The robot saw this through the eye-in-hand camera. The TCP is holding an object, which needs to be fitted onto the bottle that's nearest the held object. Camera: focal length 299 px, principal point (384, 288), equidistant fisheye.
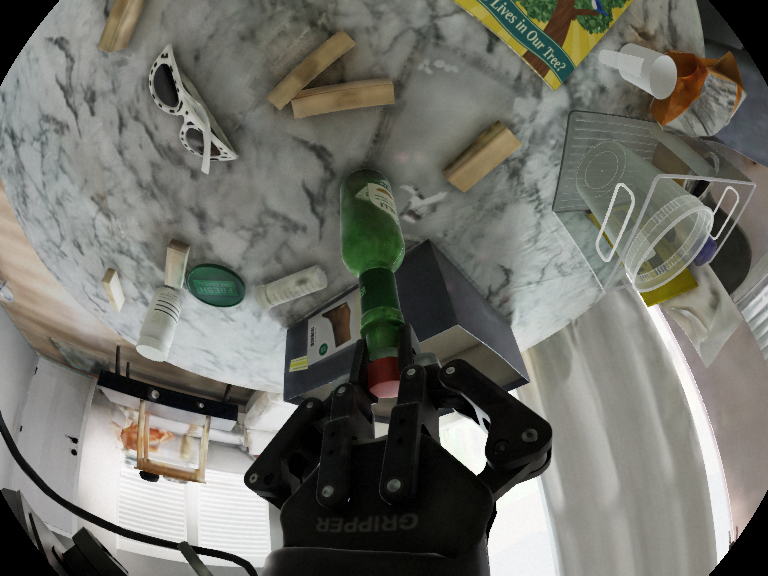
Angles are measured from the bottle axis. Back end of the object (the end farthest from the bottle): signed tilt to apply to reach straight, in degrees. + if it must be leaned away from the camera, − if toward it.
5°
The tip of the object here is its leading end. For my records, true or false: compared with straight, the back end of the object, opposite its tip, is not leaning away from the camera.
True
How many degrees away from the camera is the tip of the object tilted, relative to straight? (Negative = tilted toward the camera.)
5°
